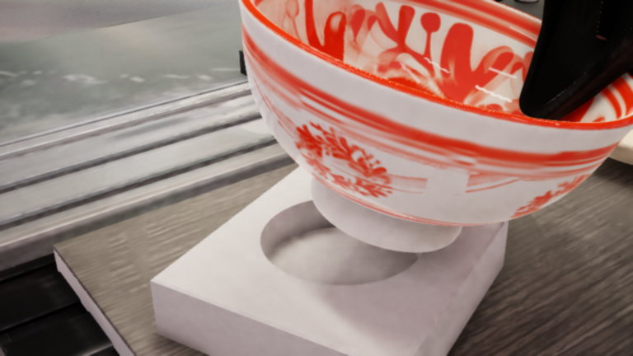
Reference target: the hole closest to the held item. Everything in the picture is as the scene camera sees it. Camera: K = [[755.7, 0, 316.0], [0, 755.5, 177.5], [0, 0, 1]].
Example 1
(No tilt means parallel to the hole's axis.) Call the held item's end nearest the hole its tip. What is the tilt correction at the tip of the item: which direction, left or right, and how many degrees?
Right, 14°
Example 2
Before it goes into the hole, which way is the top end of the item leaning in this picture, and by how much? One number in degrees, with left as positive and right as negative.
-14°
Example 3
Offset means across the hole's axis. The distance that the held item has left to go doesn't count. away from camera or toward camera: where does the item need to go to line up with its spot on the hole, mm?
away from camera, 0.9 mm
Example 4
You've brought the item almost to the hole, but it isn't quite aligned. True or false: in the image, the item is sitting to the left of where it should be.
False
